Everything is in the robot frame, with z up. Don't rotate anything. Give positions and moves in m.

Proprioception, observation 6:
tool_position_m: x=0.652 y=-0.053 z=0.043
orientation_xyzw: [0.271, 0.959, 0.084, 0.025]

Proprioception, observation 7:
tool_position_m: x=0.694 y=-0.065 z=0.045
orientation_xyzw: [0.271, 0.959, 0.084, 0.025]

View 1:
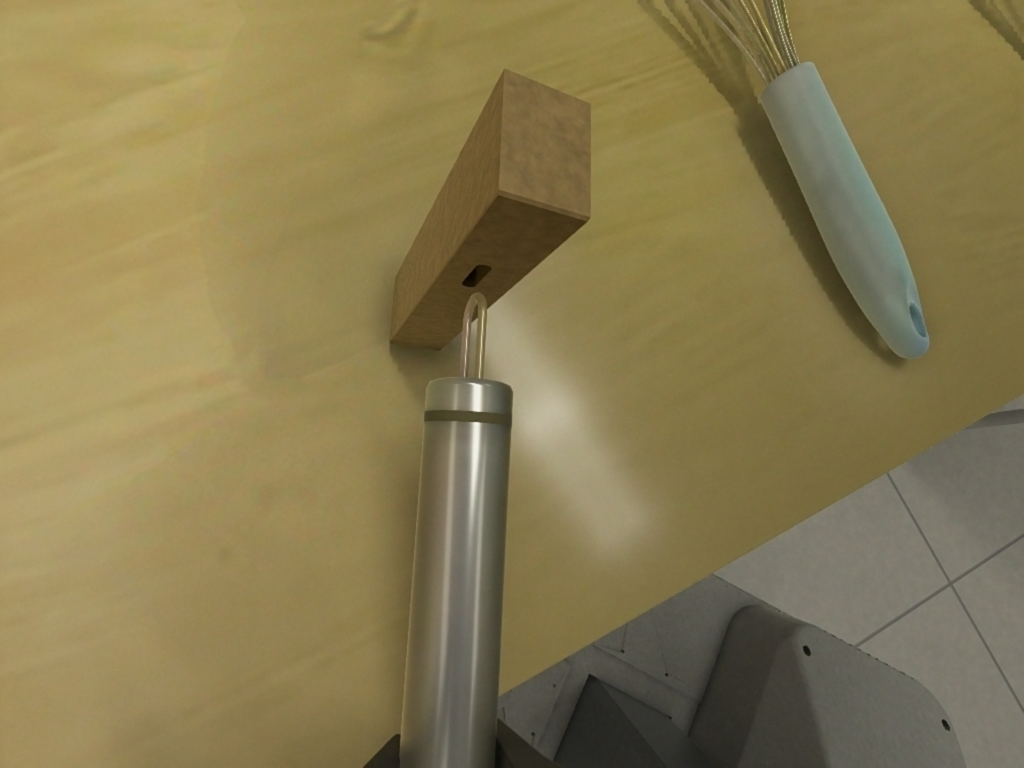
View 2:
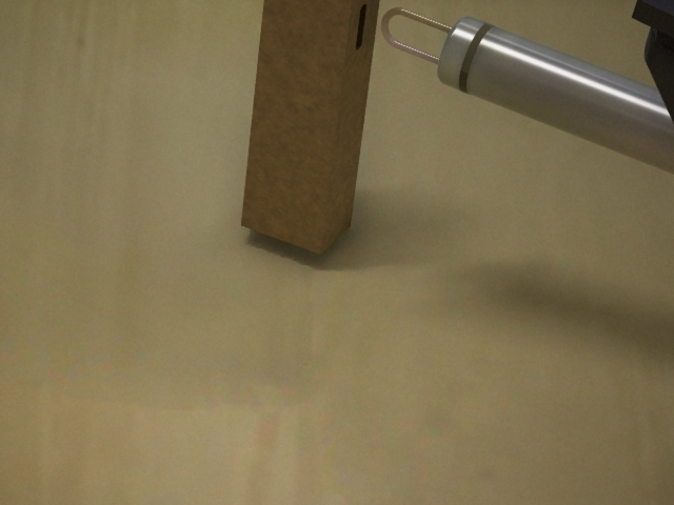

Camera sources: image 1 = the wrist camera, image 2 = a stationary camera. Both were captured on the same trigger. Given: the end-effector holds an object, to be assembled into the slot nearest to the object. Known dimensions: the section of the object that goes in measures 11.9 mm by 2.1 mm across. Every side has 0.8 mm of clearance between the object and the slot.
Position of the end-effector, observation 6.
x=0.652 y=-0.053 z=0.043
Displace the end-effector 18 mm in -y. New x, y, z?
x=0.694 y=-0.083 z=0.045
